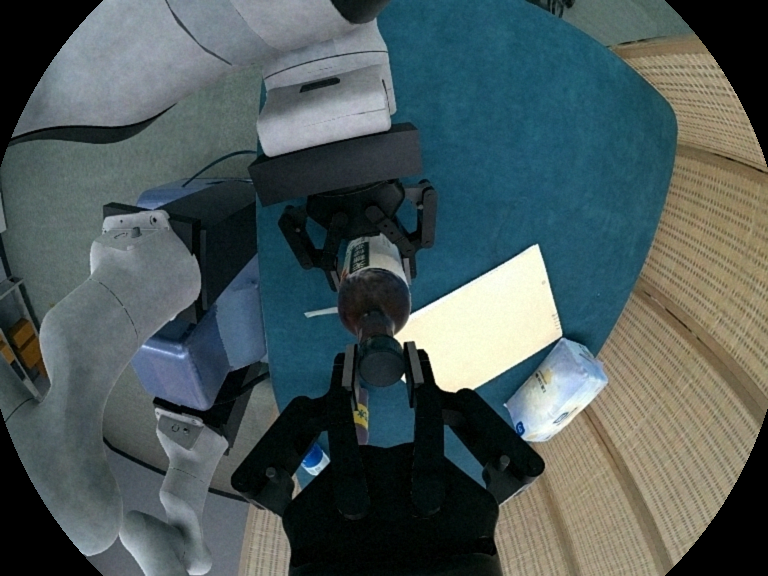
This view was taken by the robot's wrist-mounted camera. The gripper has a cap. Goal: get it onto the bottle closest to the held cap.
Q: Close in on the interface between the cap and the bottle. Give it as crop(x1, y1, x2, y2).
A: crop(330, 280, 430, 380)
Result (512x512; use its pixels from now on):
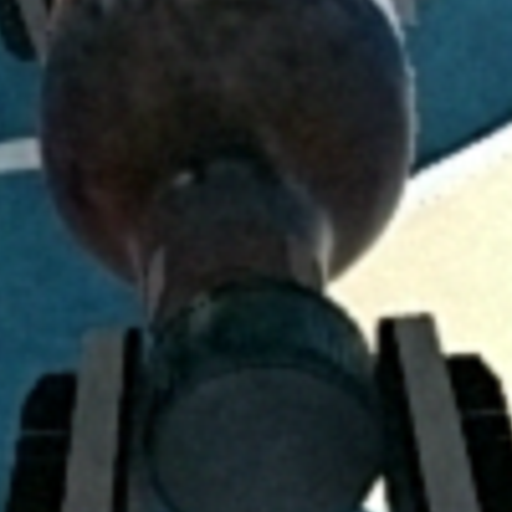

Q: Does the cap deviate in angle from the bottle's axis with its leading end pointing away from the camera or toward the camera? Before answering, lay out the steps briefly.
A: If it were straight, the cap would be seen about 43° from end-on
It's seen about 32° from end-on
Its back end leans 43 - 32 = 11° toward the camera, so its leading end points away from the camera
Answer: Away

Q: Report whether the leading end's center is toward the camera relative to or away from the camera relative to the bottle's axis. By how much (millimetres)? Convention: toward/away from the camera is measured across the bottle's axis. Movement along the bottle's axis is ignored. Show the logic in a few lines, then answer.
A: Leading end at (260, 376), bottle at (233, 324)
Gap along the axis ≈ 15.3 mm
Pushed straight on, it lands at (255, 302)
Its miss has a component of 20.7 px toward the camera
Scale that way ≈ 5.46 px/mm
Offset = 20.7 / 5.46 = 3.8 mm
Answer: Toward, 3.8 mm
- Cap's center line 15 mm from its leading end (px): (264, 441)
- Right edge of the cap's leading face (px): (374, 370)
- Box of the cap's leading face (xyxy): [145, 276, 374, 468]
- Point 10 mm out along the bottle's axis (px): (234, 371)
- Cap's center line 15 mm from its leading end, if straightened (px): (264, 458)
